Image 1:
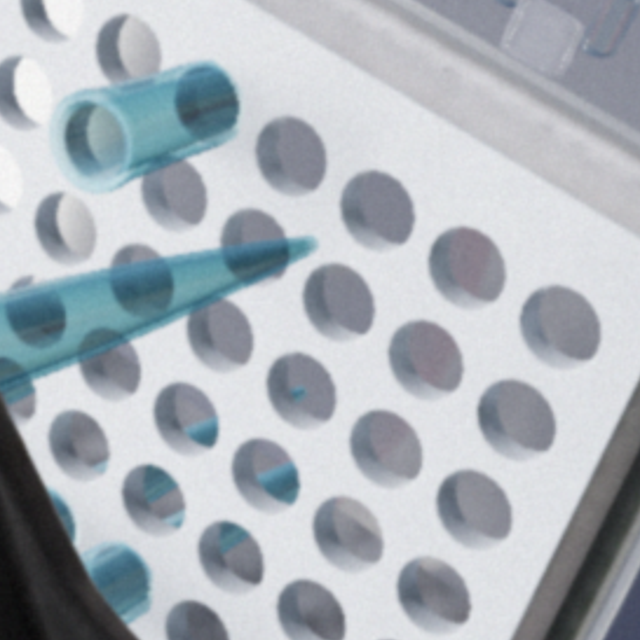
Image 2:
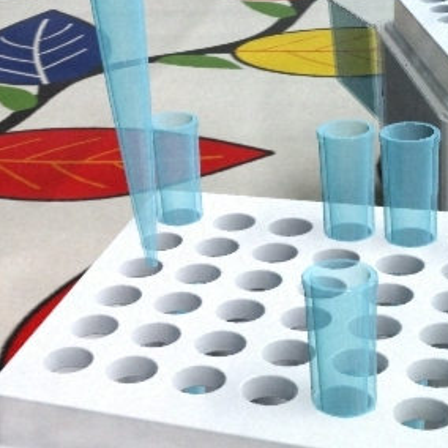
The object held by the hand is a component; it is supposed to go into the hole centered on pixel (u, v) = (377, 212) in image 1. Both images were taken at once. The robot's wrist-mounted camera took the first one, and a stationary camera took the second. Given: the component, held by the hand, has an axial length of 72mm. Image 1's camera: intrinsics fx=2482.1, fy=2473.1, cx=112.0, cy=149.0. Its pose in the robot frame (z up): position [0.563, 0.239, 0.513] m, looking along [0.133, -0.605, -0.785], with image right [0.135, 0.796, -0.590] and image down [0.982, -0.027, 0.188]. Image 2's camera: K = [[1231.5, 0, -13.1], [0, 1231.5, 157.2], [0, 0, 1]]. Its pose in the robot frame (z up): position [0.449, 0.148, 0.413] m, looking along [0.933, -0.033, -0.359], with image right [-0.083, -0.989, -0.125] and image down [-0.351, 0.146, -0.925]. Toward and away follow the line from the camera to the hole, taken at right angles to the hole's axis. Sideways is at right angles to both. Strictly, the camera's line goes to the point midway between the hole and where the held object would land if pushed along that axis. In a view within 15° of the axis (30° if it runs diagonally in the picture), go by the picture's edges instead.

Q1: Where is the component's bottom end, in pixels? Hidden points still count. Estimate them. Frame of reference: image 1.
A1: (311, 243)
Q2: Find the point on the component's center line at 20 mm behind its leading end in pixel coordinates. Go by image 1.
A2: (188, 282)
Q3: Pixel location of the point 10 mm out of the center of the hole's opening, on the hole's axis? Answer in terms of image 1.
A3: (321, 235)
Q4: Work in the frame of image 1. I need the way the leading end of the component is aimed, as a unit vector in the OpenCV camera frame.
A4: [0.56, -0.12, 0.82]
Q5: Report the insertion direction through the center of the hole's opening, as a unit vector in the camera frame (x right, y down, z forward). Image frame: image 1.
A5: [0.59, -0.19, 0.79]
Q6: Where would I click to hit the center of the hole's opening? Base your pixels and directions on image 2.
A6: (197, 378)
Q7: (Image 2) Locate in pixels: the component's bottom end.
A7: (152, 264)
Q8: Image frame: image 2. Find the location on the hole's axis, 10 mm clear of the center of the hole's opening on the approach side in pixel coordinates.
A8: (193, 318)
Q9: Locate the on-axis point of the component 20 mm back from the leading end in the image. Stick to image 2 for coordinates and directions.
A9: (134, 135)
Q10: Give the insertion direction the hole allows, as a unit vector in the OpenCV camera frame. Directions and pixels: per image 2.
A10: [0.12, 0.92, 0.36]
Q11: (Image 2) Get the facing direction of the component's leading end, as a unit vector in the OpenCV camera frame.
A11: [0.17, 0.89, 0.42]
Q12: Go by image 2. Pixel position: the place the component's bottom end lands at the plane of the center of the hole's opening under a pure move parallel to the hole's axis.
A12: (162, 389)
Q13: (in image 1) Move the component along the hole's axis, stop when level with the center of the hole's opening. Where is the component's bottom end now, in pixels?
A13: (426, 196)
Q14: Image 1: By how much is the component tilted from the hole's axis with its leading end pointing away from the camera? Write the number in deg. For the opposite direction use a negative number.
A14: 4
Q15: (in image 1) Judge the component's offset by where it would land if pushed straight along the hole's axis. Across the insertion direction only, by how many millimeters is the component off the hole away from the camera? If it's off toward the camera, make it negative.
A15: -5.7 mm
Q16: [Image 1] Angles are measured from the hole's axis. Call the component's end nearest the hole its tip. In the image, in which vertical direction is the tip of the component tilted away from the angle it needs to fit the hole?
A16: Down
